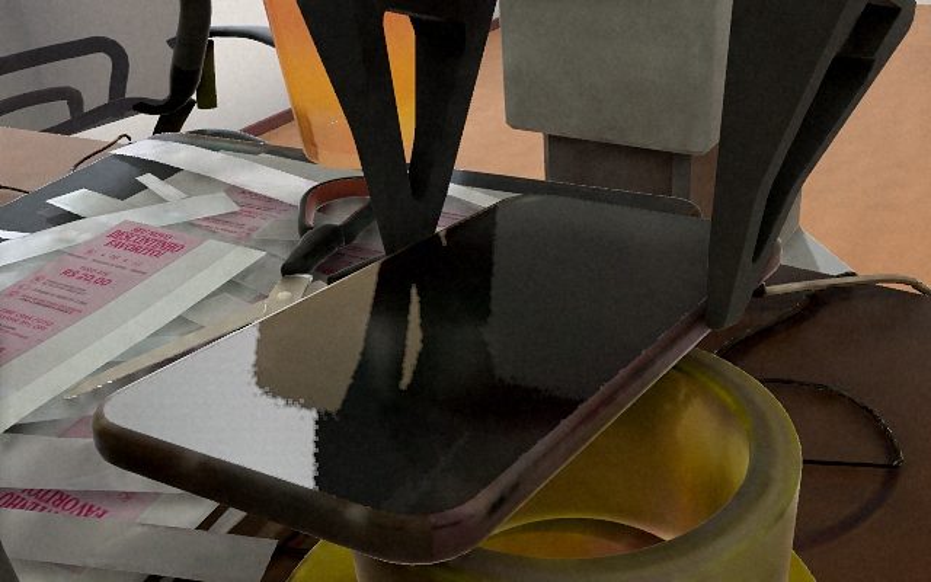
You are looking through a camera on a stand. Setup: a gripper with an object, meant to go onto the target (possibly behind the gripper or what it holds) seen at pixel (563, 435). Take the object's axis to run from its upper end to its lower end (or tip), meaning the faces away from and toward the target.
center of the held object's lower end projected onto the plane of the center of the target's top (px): [503, 401]
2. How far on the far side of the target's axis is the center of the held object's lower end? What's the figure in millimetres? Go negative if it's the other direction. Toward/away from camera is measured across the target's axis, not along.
+13
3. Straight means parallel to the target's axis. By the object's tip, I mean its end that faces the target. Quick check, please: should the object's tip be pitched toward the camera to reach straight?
No
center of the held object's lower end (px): [499, 338]
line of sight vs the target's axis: 54°
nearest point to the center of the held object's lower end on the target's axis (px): [560, 369]
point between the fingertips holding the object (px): [552, 291]
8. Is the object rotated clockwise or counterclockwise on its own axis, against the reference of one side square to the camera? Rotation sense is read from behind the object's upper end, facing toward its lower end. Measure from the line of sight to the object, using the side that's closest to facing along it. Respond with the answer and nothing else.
clockwise
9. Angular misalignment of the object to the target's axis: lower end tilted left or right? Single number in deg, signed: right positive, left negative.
-4
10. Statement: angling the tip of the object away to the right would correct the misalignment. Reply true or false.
true
